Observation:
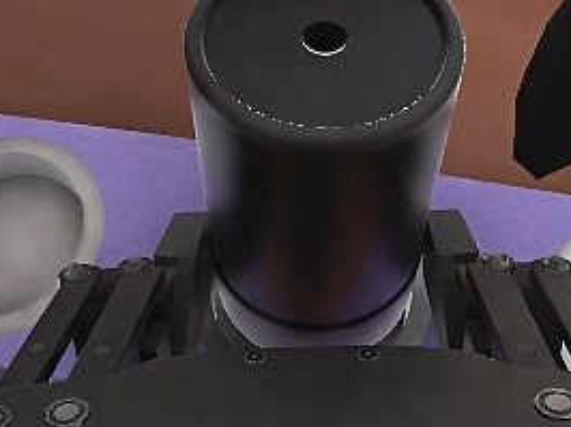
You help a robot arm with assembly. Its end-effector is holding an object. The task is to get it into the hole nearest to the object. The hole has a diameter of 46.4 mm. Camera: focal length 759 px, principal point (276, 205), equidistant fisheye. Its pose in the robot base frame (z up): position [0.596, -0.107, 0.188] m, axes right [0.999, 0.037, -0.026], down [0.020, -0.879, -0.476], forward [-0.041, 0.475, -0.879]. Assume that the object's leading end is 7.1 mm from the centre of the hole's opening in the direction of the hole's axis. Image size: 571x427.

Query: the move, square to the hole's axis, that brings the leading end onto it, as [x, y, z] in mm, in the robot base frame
[-0.7, 0.0, 0.0]
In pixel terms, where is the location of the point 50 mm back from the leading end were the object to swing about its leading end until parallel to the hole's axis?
(319, 149)
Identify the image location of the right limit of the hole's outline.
(411, 287)
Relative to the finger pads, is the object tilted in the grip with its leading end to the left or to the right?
left
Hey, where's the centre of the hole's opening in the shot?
(311, 284)
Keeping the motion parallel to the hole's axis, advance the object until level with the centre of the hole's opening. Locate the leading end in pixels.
(314, 284)
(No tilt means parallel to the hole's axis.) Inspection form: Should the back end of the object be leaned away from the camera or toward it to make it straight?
The back end should be leaned 3° toward the camera.
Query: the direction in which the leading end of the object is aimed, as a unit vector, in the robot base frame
[0.00, -0.06, -1.00]
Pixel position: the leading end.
(314, 271)
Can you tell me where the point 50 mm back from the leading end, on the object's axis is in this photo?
(320, 135)
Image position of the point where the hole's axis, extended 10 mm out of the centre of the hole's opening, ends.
(311, 266)
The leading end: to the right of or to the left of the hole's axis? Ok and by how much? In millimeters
right, 0.7 mm
